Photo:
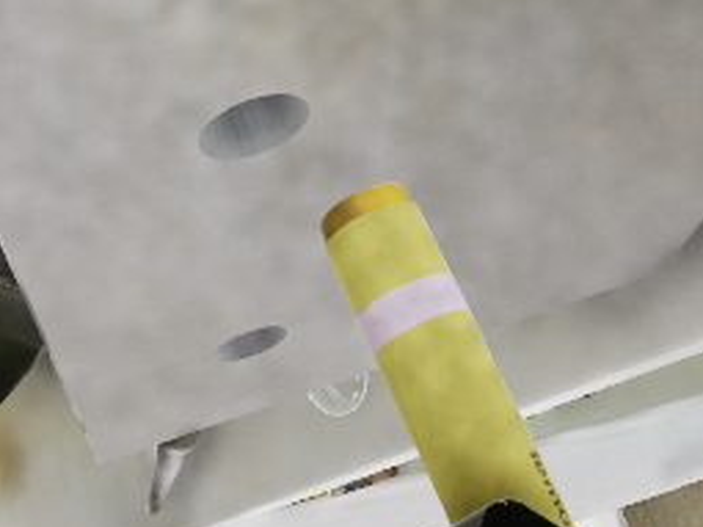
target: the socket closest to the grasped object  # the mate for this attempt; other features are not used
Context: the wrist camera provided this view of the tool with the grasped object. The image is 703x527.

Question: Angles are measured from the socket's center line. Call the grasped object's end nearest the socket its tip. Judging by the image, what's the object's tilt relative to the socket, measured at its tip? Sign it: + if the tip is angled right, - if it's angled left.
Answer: -3°

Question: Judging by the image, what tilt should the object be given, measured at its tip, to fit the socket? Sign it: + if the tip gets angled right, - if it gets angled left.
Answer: 3°

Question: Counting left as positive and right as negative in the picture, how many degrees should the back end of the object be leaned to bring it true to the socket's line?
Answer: 3°

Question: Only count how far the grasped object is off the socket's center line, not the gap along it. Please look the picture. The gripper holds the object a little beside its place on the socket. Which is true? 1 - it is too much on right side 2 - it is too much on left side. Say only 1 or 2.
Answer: 1

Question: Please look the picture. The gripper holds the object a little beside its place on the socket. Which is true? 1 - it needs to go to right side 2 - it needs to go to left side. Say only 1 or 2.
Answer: 2
